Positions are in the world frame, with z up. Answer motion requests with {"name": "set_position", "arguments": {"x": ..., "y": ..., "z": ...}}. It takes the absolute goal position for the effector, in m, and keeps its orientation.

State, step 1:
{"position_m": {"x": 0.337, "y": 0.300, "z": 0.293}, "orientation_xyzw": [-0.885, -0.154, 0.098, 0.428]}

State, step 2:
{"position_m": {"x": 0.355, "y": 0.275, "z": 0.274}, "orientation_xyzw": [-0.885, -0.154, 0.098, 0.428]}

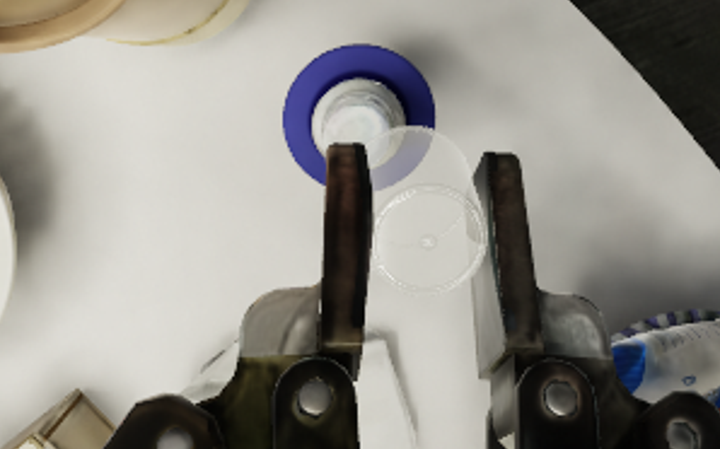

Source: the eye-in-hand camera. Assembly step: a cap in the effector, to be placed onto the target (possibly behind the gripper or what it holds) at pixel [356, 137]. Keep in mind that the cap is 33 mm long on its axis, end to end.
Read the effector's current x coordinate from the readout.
0.355

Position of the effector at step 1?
{"x": 0.337, "y": 0.300, "z": 0.293}
